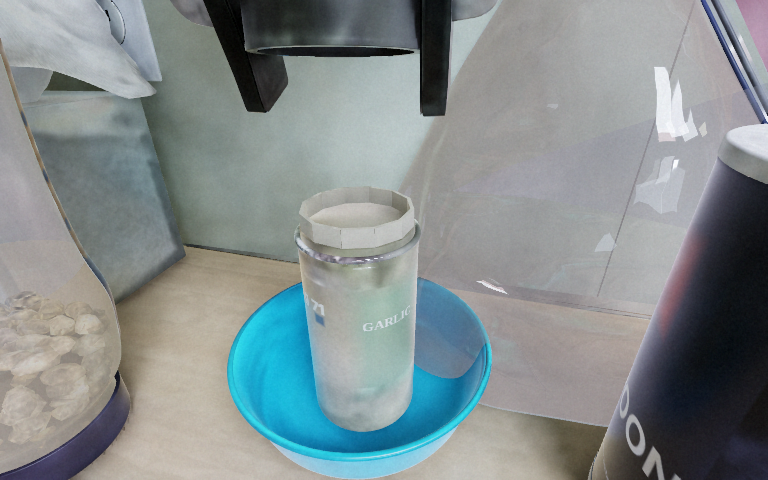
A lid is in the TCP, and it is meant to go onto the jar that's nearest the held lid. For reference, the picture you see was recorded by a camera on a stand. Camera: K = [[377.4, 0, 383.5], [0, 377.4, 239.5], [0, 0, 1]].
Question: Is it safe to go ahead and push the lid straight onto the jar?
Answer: No. Tilt the lid's back end 4° nearer to the camera, pivoting on its bottom. Move the lid 3.8 mm to the right and 13.7 mm further from the camera. Then guide it straight on.

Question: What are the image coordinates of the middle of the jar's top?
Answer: (357, 205)

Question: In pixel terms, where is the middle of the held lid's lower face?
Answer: (337, 52)

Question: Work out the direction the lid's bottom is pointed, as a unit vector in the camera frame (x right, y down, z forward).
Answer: [0.00, 0.92, 0.39]

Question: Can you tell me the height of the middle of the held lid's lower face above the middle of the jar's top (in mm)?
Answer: 52.7

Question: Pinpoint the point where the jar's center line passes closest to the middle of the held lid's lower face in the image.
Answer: (349, 51)

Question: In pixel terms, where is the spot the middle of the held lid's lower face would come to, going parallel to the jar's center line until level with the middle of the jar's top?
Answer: (347, 220)

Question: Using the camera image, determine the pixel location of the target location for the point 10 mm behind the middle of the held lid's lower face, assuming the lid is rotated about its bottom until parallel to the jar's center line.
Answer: (334, 12)
